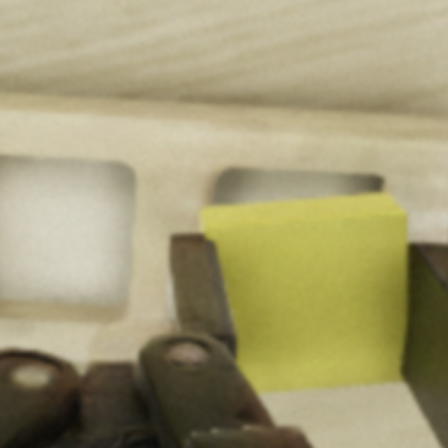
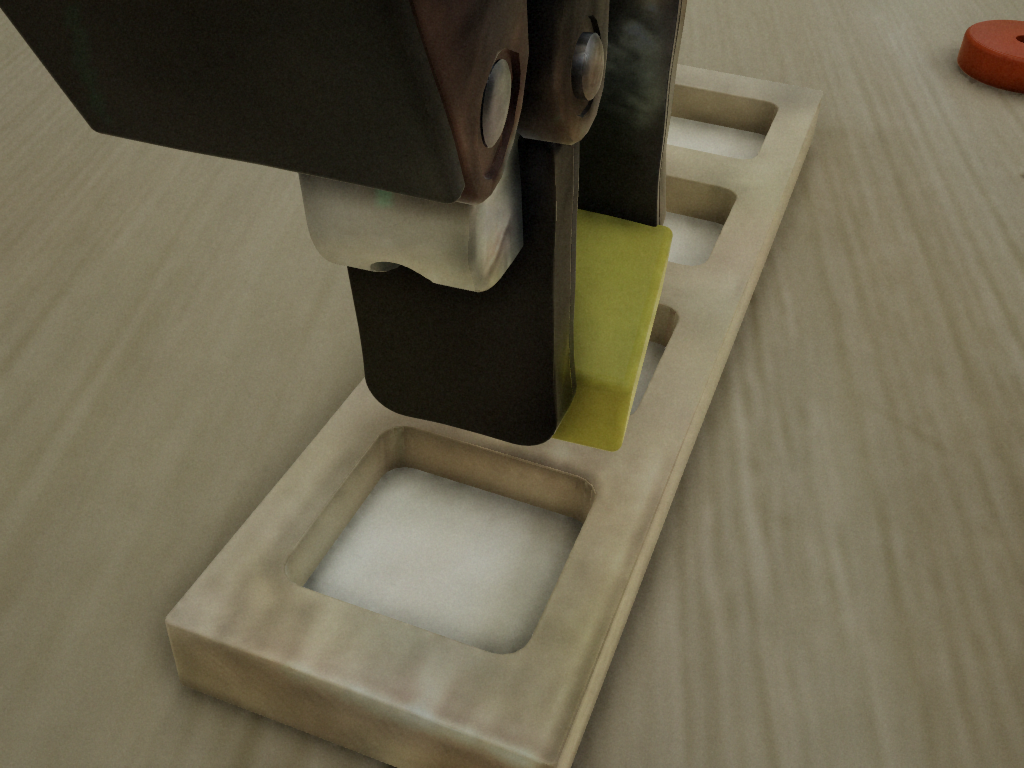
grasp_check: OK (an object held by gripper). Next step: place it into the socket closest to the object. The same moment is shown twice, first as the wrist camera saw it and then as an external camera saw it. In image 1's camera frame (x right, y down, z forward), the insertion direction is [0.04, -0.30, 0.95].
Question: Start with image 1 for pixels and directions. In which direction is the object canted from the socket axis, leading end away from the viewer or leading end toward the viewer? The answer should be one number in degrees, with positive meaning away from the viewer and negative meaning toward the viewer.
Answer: 1
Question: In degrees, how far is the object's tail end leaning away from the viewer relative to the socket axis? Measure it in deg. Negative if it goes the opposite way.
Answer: -1
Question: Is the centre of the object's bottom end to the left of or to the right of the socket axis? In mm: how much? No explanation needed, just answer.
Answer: 1.3 mm left
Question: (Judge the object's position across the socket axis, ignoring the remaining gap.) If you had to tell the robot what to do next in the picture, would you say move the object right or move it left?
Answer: I'd say move it right.
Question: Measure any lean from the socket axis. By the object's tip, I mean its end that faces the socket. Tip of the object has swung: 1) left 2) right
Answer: 1
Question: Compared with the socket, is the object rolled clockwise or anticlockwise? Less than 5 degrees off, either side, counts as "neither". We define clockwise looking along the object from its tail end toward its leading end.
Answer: anticlockwise
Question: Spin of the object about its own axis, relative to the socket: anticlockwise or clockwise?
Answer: anticlockwise
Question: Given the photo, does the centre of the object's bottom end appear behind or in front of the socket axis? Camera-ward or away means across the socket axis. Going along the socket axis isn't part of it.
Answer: in front
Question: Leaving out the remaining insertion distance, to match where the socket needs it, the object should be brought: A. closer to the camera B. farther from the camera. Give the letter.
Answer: B
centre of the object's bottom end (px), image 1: [296, 281]
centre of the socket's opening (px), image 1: [296, 255]
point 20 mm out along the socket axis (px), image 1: [310, 298]
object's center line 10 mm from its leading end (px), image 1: [309, 305]
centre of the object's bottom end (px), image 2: [526, 342]
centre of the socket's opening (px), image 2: [447, 526]
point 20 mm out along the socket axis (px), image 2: [447, 422]
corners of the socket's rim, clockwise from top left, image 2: [390, 419], [604, 483], [519, 662], [272, 575]
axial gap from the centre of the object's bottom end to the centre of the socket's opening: 32.5 mm
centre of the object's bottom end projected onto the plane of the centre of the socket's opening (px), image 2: [516, 522]
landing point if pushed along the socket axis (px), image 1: [276, 213]
